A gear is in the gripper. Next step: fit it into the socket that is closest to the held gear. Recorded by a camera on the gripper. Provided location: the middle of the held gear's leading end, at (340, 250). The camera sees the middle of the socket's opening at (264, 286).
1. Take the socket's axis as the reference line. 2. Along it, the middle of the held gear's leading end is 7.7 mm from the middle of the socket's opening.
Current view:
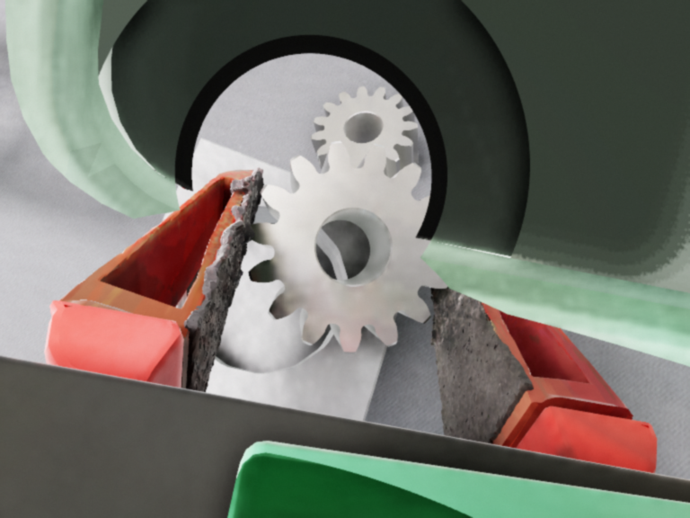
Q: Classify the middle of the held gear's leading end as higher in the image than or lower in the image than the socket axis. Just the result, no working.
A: Higher
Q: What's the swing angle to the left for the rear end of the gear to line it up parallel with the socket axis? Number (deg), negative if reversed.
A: -3
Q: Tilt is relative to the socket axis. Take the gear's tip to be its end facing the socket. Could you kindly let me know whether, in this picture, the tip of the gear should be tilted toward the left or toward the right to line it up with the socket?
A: The tip should be tilted toward the left.
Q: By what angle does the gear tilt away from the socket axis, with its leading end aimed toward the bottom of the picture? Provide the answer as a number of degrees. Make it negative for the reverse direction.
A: -12
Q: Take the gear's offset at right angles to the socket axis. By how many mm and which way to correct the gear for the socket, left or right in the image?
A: 18.4 mm left
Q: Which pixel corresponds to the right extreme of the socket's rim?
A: (348, 288)
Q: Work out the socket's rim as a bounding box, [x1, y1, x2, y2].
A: [176, 206, 347, 373]
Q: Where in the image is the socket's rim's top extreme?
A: (267, 205)
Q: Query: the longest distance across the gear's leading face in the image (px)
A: 168 px
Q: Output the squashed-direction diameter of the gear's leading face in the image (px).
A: 165 px
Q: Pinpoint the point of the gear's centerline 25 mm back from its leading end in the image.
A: (353, 247)
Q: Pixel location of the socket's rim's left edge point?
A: (176, 283)
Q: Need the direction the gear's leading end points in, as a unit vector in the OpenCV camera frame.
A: [-0.12, 0.00, 0.99]
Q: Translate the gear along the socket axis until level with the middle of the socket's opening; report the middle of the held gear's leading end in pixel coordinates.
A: (335, 256)
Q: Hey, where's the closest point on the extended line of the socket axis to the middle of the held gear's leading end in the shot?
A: (264, 281)
